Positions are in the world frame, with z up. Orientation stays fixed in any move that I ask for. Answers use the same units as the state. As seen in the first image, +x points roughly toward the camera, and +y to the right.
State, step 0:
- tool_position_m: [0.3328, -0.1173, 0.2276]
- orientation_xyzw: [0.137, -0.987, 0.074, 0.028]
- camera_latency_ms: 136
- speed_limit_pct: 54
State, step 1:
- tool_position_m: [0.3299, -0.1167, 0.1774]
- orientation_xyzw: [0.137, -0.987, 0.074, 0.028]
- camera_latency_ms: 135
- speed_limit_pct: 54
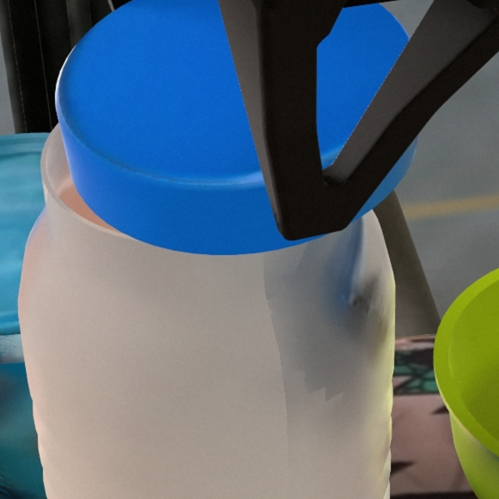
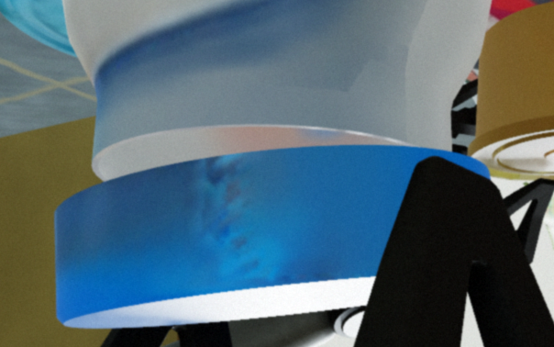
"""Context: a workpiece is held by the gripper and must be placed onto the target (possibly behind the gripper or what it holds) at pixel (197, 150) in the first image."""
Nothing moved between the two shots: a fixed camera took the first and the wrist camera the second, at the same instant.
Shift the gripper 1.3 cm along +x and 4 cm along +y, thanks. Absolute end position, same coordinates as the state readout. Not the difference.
[0.3429, -0.0767, 0.1774]
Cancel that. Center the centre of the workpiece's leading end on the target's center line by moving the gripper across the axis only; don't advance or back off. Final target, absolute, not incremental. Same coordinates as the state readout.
[0.3218, -0.1258, 0.1774]
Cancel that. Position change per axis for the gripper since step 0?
[-0.0029, 0.0006, -0.0502]
